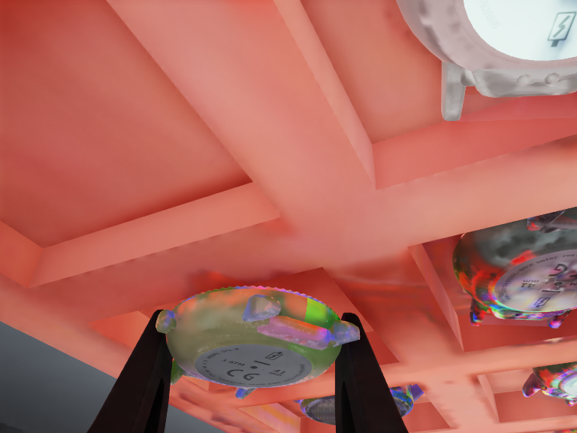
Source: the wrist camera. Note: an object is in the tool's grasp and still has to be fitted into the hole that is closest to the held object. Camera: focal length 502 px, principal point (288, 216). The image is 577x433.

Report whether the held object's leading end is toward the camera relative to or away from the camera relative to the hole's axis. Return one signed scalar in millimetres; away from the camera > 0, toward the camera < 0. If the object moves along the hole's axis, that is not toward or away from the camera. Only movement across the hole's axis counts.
-18.6
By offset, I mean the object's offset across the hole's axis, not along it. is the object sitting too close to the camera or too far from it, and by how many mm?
too close to the camera, 18.6 mm
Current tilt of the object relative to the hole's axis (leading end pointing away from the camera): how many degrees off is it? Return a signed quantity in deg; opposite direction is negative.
0
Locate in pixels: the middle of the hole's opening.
(253, 343)
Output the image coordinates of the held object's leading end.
(255, 324)
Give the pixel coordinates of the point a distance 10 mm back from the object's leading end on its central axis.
(253, 363)
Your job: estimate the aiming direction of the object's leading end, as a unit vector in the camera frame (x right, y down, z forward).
[0.00, -0.80, 0.61]
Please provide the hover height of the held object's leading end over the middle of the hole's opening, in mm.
3.0
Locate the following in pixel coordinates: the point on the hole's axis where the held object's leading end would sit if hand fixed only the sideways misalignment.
(252, 353)
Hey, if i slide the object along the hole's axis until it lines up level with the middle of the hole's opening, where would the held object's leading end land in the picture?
(256, 313)
